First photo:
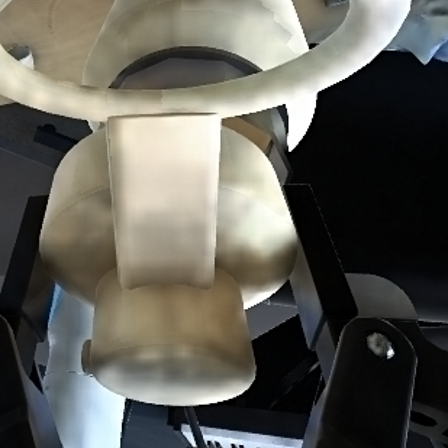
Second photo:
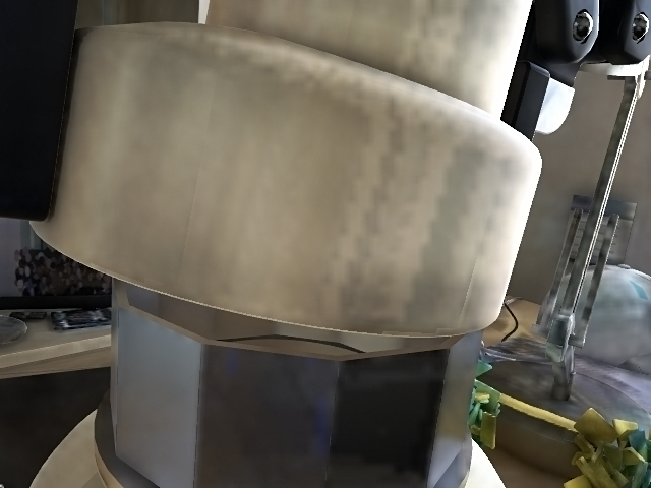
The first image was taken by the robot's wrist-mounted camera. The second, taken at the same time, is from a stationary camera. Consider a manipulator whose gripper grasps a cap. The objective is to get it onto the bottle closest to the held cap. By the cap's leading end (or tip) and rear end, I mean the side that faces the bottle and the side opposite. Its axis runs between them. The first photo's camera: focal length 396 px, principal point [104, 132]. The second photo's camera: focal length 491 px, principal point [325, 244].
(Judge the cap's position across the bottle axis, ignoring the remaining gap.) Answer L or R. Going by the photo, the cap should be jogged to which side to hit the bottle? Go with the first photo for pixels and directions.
R
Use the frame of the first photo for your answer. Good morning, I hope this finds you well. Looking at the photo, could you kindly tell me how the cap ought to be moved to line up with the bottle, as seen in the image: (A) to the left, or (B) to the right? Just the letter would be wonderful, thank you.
B
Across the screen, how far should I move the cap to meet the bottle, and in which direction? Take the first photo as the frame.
7 mm to the right
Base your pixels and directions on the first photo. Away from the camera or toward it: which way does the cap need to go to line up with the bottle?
toward
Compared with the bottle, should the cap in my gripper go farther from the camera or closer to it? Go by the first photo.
It should go closer to the camera.
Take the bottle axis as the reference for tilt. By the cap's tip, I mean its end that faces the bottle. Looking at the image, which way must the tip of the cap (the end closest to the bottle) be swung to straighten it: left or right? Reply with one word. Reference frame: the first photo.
right
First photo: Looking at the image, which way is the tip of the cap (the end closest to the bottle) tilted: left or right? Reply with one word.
left
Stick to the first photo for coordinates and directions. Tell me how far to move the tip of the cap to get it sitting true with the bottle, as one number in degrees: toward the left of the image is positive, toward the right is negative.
-8°
